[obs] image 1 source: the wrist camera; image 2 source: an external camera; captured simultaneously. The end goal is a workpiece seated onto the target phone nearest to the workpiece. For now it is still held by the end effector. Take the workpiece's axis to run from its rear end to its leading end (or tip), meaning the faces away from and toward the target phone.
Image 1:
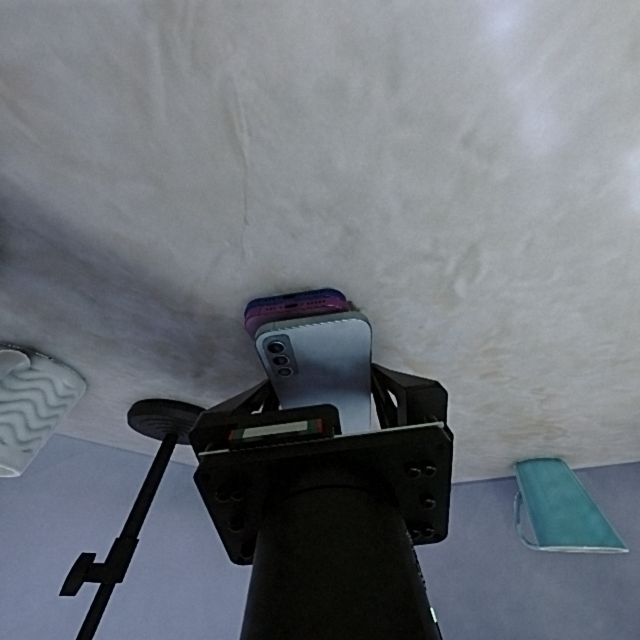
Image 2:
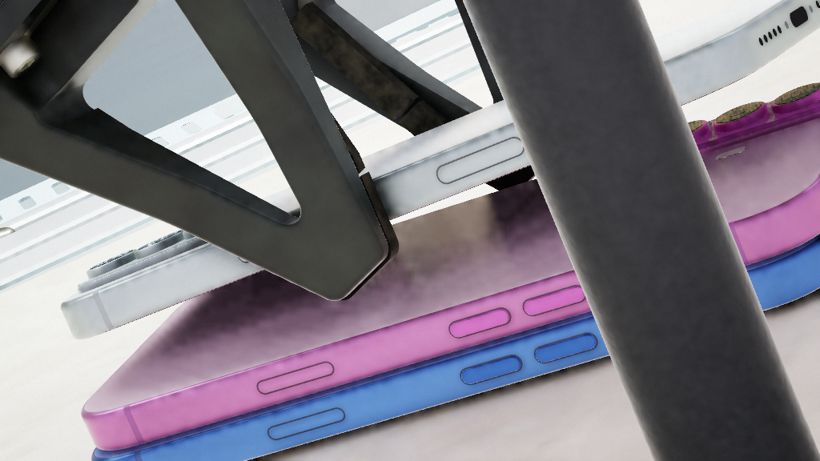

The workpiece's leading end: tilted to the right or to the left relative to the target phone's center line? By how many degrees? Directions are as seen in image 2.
right, 1 degree
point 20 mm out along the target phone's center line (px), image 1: x=316, y=396
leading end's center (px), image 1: x=323, y=386
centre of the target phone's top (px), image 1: x=317, y=374
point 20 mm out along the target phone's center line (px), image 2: x=427, y=148
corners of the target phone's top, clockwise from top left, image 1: x=236, y=317, x=347, y=302, x=369, y=410, x=300, y=413

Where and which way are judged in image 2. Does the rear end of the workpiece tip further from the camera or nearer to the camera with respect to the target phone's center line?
further

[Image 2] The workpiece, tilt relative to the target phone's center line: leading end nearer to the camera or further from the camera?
nearer

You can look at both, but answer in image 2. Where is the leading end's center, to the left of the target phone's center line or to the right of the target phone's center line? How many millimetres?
right, 2.6 mm

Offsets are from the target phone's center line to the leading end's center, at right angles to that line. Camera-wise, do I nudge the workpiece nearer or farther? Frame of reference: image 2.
nearer

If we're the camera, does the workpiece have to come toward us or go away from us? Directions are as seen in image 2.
toward us
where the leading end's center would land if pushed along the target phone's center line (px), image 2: x=479, y=235
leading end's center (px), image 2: x=455, y=178
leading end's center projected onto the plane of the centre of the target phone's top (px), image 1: x=324, y=373
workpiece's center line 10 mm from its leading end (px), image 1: x=324, y=398
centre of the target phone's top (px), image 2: x=468, y=246

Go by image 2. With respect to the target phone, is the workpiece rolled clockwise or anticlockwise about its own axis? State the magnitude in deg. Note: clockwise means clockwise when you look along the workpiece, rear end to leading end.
clockwise, 6 degrees

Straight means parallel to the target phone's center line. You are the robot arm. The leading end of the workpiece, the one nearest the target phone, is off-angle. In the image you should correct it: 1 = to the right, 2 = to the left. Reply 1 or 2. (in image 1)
1

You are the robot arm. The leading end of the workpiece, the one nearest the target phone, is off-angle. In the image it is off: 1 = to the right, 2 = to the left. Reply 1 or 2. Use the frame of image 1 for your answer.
2

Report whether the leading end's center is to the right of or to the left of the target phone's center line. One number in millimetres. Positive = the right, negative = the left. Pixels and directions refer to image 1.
5.7
